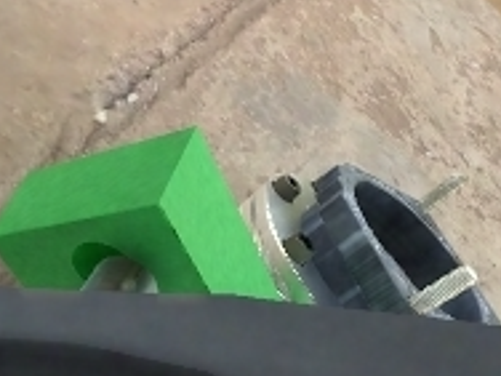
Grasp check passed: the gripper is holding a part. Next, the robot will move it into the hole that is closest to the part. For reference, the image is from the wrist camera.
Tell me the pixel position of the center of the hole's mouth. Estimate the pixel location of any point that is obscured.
[104, 268]
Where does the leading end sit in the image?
[126, 283]
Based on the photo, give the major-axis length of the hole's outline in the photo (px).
71
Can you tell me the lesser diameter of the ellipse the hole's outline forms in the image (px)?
44
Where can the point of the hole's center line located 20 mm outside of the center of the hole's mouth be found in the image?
[80, 314]
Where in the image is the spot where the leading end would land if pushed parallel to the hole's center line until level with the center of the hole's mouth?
[129, 276]
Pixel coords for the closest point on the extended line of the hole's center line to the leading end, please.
[100, 275]
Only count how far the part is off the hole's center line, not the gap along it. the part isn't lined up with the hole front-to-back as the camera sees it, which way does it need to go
back, away from the camera
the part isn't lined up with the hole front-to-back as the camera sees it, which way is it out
forward, toward the camera
